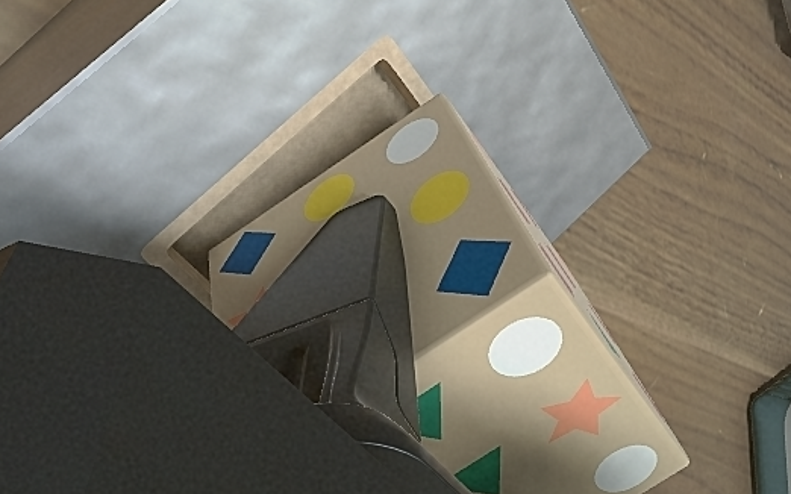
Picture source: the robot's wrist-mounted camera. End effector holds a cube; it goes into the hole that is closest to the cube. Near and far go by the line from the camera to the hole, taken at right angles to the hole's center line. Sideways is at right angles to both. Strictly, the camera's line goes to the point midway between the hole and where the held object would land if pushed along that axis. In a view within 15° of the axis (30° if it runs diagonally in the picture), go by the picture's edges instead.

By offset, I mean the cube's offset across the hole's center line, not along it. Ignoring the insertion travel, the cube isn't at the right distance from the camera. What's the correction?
Bring it closer to the camera.
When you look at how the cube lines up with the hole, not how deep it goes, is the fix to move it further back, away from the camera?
No
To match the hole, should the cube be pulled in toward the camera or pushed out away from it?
Pulled in
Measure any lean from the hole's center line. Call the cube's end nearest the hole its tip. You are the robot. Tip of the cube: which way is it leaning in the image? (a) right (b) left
a
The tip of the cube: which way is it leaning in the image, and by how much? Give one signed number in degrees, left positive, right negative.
-15°
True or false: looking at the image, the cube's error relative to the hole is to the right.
True
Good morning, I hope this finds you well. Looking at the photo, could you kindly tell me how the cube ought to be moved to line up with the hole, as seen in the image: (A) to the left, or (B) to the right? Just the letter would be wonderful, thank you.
A
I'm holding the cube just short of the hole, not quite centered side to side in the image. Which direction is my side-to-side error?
Rightward.
